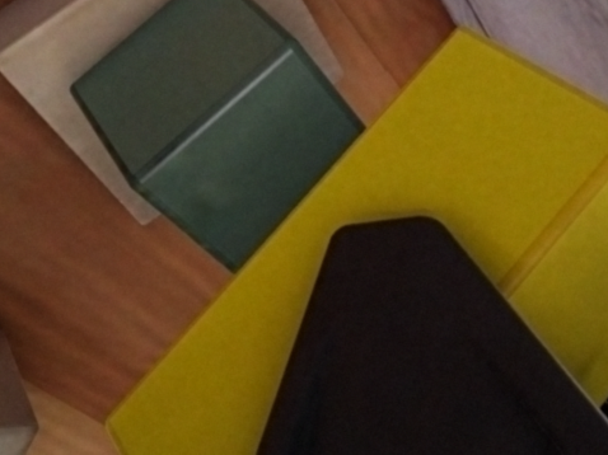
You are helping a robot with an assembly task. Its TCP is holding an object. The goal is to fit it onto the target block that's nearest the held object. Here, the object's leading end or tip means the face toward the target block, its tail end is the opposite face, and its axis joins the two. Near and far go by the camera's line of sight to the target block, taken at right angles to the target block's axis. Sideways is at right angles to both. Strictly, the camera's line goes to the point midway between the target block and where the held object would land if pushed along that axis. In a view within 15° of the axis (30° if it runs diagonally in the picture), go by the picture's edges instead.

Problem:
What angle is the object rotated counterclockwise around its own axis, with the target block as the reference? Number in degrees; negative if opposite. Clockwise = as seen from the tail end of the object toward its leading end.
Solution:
4

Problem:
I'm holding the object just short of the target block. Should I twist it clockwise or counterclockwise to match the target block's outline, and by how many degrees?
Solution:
Clockwise, 4 degrees.

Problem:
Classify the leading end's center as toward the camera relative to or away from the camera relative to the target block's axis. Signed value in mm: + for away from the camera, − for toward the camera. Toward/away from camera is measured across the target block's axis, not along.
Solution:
0

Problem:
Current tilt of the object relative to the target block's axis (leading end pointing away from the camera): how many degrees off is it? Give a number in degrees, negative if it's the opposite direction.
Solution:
1

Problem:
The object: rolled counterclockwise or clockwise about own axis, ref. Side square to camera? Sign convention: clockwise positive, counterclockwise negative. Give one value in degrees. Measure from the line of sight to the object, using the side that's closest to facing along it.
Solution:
-3

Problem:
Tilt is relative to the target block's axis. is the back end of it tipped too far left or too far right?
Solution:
right

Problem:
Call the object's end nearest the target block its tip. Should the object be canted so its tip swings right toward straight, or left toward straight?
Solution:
Right

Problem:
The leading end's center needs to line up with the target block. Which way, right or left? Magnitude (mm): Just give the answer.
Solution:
0 mm

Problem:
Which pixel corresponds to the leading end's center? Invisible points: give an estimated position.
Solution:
(352, 268)

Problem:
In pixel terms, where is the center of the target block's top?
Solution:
(273, 173)

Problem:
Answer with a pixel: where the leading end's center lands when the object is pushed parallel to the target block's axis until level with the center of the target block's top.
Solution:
(272, 173)
